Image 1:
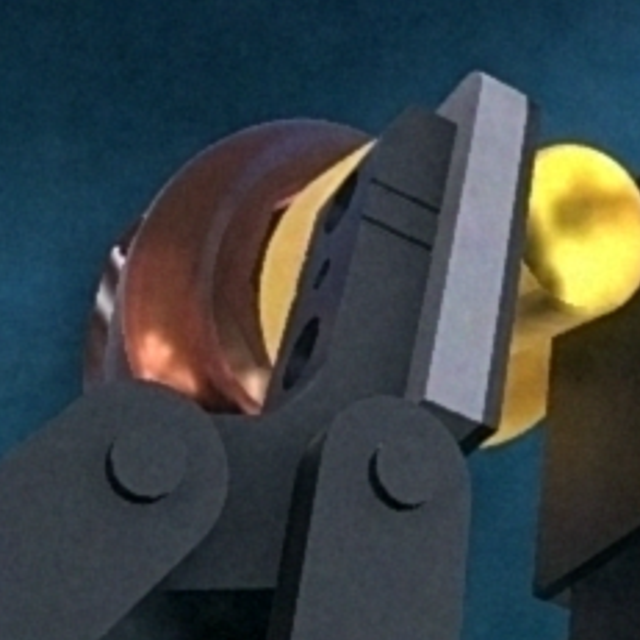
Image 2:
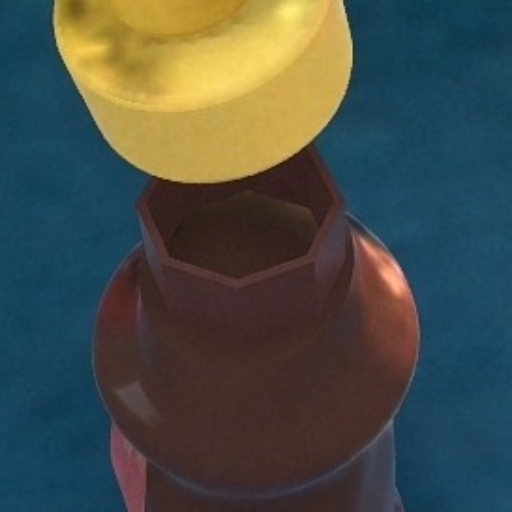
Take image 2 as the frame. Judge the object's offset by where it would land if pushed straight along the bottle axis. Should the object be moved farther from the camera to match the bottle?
No

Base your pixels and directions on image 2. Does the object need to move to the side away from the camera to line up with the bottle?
No

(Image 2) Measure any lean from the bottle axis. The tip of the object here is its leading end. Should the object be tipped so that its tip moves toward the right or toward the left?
Its tip should move toward the left.

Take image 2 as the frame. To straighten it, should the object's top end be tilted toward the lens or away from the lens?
Away from the lens, 2 degrees.

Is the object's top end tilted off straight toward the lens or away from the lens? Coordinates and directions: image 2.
Toward the lens, 2 degrees.
